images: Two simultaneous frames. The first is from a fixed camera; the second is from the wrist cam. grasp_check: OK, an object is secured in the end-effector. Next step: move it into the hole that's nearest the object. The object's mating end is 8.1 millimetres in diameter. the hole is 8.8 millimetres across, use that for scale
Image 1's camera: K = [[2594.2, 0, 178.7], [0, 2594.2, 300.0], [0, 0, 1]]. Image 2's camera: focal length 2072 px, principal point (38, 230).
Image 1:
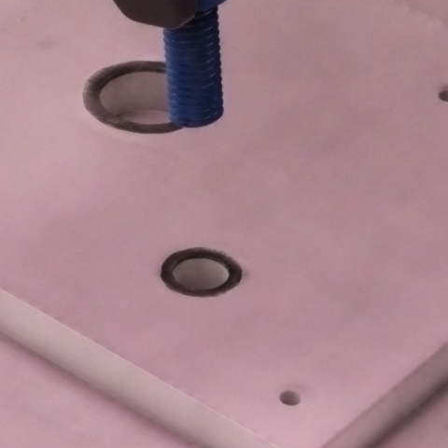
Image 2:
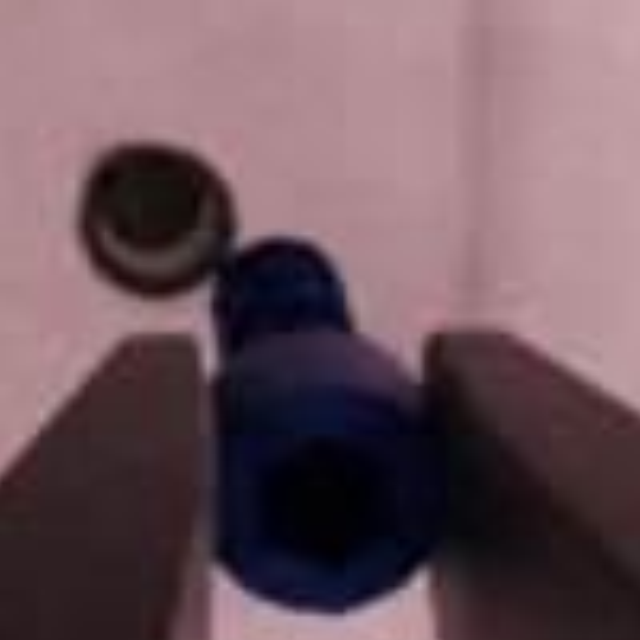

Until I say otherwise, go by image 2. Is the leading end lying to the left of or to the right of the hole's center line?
right
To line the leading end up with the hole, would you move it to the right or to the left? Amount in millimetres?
left, 6.1 mm
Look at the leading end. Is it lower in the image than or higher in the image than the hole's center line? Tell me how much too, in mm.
higher, 2.4 mm
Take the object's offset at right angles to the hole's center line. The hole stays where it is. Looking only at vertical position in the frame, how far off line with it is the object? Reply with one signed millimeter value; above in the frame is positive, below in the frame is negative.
+2.4 mm
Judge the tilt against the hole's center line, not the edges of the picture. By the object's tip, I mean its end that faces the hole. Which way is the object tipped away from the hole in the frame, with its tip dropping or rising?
rising
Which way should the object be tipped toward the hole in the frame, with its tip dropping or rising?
dropping
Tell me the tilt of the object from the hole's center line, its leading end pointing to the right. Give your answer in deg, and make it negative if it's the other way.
0
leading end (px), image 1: (196, 115)
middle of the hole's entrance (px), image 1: (201, 272)
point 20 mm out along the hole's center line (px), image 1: (206, 169)
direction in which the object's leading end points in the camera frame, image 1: [0.06, 0.84, 0.55]
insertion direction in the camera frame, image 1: [-0.04, 0.78, 0.63]
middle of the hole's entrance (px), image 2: (154, 221)
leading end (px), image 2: (276, 295)
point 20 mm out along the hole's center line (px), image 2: (166, 279)
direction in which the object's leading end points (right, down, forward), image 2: [0.02, -0.34, 0.94]
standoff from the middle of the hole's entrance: 34.2 mm
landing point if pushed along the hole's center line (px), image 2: (232, 191)
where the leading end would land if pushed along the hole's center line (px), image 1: (187, 295)
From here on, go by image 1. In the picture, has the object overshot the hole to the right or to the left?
It has overshot to the left.
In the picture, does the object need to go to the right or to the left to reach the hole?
It needs to go to the right.
